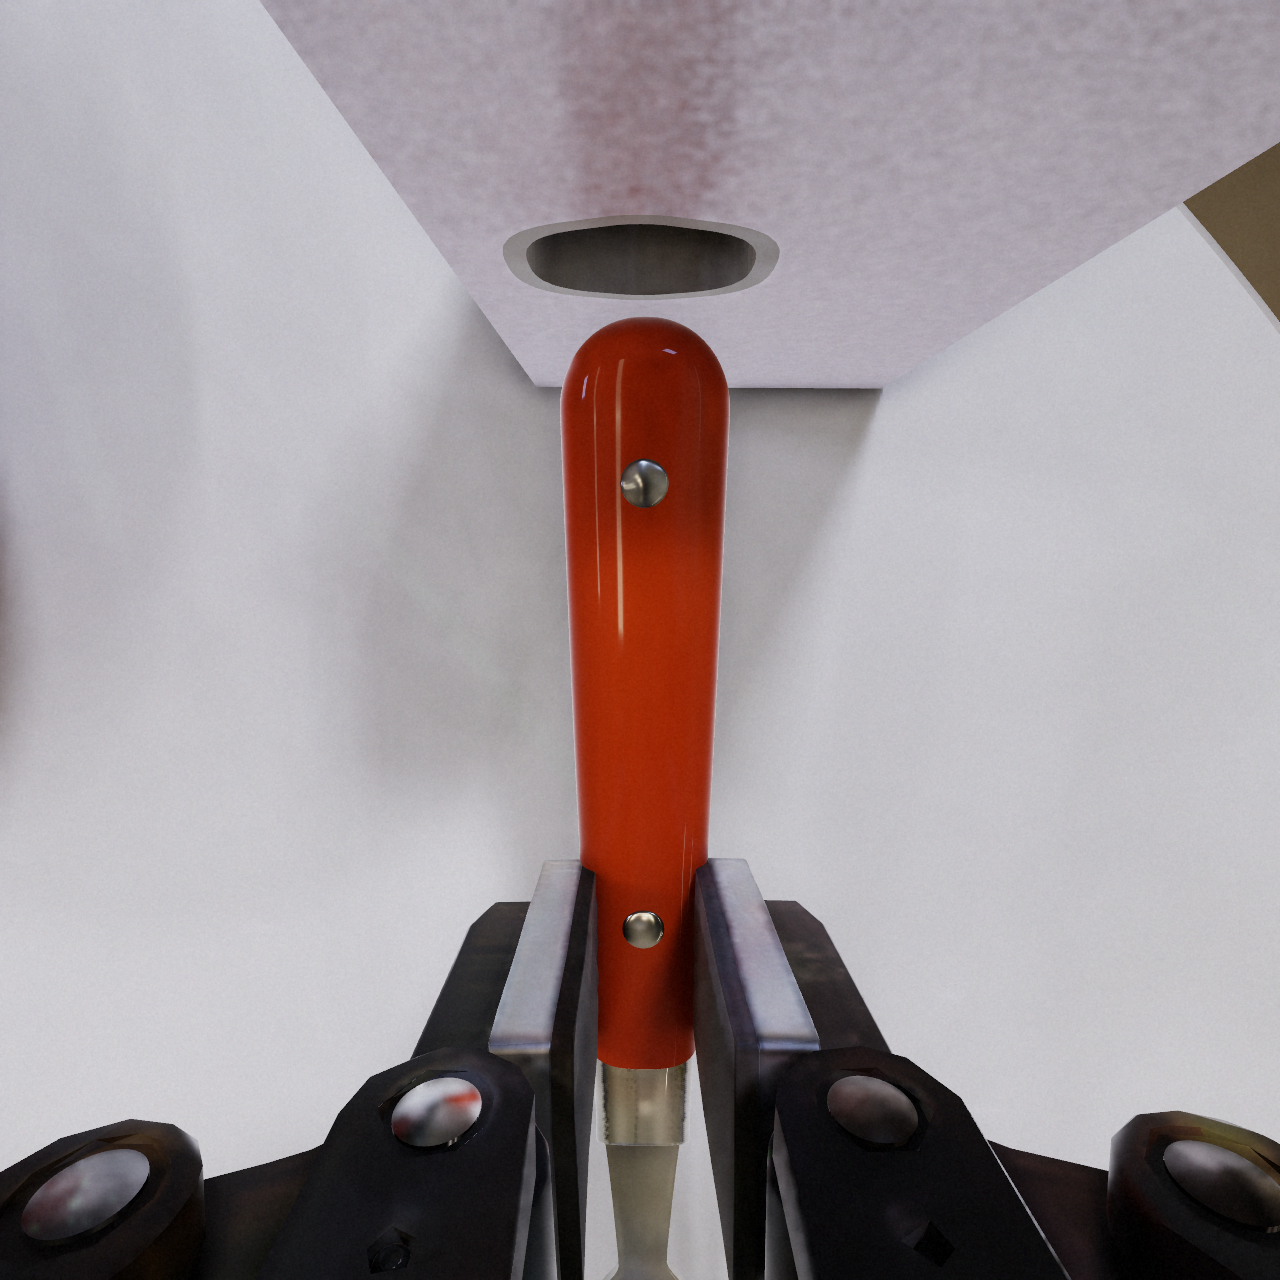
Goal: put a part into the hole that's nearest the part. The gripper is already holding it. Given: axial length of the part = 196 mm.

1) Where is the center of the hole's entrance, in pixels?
(641, 264)
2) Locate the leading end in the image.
(645, 318)
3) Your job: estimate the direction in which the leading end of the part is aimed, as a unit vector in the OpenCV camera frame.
[0.00, -0.98, -0.22]
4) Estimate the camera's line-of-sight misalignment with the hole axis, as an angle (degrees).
71 degrees
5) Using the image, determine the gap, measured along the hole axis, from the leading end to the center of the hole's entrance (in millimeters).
5.4 mm
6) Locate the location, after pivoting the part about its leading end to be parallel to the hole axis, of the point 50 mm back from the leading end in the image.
(642, 782)
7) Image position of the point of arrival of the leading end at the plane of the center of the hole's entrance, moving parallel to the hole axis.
(645, 263)
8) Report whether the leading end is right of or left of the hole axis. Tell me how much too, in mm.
Right, 0.5 mm
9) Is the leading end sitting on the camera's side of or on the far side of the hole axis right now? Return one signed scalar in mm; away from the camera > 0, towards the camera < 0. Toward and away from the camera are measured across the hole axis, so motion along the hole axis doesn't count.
-0.4
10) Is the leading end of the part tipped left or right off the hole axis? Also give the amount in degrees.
0 degrees
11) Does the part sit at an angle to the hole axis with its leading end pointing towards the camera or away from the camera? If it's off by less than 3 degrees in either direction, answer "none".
Towards
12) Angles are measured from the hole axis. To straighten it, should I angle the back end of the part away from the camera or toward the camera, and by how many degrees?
Toward the camera, 4 degrees
